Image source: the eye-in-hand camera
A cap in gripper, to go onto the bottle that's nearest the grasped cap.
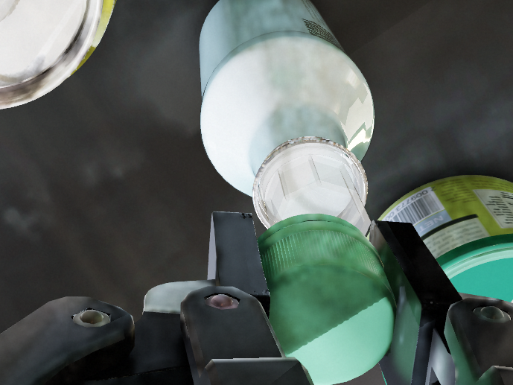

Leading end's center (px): [309, 272]
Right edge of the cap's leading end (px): [375, 254]
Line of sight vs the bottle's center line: 27°
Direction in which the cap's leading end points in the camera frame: [0.02, -0.40, 0.92]
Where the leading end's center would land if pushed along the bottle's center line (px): [296, 222]
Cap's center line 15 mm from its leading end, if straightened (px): [321, 314]
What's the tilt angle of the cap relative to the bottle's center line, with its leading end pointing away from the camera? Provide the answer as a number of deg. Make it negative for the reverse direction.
0
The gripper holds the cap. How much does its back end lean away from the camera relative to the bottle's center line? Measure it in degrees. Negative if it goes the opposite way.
0
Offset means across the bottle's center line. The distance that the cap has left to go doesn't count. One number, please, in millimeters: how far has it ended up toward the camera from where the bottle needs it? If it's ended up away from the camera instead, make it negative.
+2.3 mm
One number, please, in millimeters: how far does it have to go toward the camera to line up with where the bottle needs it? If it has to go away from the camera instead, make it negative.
-2.3 mm
